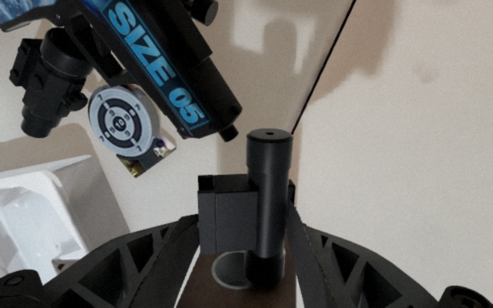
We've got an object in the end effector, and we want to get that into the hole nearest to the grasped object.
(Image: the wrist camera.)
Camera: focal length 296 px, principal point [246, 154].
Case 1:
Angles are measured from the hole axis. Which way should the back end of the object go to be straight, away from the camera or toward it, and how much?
Toward the camera, 1.9 degrees.
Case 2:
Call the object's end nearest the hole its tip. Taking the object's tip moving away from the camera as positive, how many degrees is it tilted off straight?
-1.9°
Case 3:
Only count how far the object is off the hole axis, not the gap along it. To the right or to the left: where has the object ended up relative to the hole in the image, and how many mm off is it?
To the right, 11.6 mm
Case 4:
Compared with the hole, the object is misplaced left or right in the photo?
Right
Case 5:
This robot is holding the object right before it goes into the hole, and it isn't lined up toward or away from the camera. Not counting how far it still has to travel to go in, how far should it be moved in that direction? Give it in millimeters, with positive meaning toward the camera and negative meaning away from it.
-4.1 mm
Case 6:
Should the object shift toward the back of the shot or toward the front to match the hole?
Toward the back
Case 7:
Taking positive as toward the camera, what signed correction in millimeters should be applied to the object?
-4.1 mm
